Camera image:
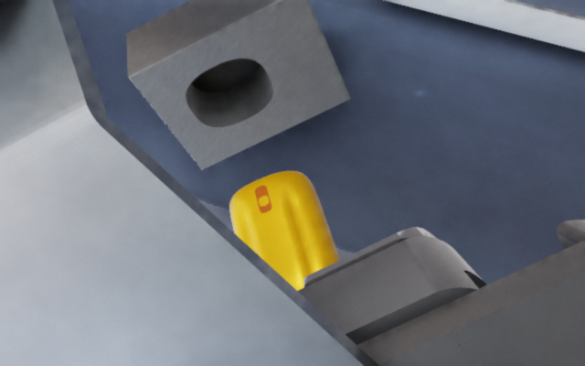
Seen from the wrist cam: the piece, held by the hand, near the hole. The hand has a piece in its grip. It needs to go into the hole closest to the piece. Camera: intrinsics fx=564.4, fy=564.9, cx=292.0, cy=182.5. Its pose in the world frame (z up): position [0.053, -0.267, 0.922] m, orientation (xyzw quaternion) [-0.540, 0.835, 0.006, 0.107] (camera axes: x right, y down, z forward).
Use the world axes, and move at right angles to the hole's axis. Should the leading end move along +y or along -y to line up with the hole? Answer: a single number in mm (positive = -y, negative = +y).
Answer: 0

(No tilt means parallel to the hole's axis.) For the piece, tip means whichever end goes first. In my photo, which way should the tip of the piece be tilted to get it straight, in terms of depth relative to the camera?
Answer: Away from the camera

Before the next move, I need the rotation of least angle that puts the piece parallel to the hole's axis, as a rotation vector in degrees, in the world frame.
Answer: [1, 12, 2]

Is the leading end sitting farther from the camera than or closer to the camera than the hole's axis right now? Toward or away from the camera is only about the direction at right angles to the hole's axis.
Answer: Farther

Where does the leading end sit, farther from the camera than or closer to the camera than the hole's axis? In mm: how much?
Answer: 17 mm farther
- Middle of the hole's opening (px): (230, 94)
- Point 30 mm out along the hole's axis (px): (244, 152)
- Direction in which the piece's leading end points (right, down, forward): [-0.26, -0.81, 0.52]

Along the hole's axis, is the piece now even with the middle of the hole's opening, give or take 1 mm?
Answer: No
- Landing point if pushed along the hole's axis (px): (253, 129)
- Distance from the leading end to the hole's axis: 17 mm
